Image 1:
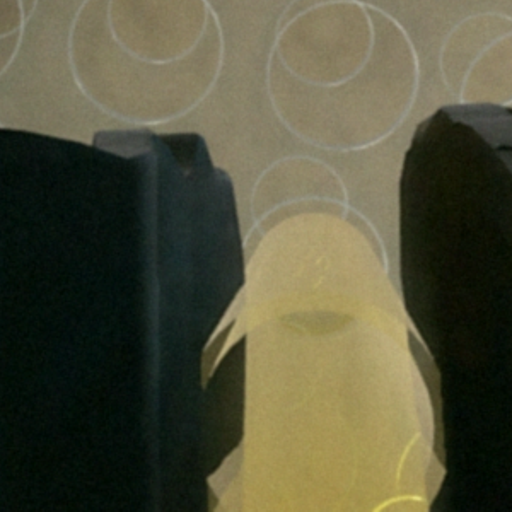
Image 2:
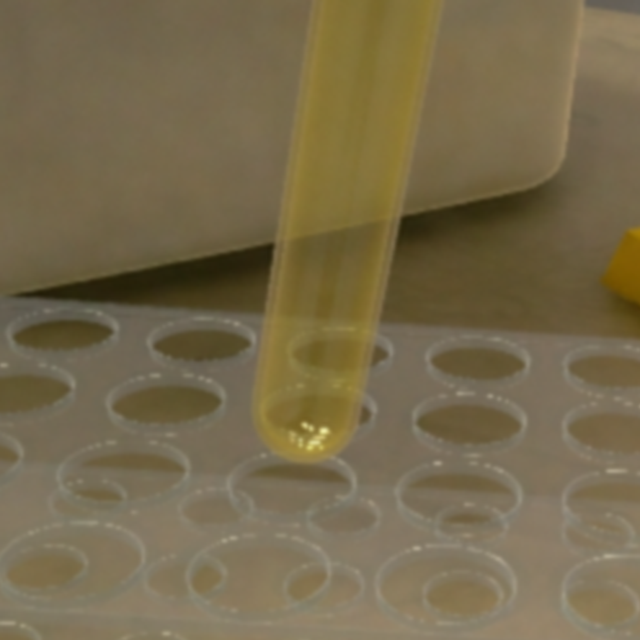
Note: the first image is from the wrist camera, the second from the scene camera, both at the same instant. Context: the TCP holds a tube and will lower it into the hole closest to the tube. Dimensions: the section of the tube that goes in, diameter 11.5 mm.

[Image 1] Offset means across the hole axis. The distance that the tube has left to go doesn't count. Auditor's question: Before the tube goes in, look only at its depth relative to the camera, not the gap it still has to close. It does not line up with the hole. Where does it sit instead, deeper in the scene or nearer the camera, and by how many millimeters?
Nearer the camera, 0.7 mm
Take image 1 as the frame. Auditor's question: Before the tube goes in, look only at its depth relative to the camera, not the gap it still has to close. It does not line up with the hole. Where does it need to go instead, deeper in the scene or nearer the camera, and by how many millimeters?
Deeper in the scene, 0.7 mm
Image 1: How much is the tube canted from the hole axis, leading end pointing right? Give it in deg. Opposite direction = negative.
1
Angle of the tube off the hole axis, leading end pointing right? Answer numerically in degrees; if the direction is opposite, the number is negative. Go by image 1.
1
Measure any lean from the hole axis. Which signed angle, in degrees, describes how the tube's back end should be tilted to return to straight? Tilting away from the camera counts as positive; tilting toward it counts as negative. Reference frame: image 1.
+11°
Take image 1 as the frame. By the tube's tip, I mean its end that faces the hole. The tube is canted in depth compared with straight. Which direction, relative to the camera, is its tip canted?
Away from the camera
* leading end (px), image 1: [314, 273]
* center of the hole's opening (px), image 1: [312, 271]
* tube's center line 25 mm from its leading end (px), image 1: [314, 303]
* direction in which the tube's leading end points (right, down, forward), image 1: [-0.02, 0.07, 1.00]
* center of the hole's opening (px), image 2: [292, 481]
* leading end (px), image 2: [297, 457]
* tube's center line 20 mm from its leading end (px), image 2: [328, 284]
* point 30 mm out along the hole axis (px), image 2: [280, 216]
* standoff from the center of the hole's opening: 3.0 mm
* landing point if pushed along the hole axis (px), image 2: [298, 480]
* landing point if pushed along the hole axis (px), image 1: [312, 264]
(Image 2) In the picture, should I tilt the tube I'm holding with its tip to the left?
No
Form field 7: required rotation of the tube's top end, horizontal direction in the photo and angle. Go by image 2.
Left, 11°
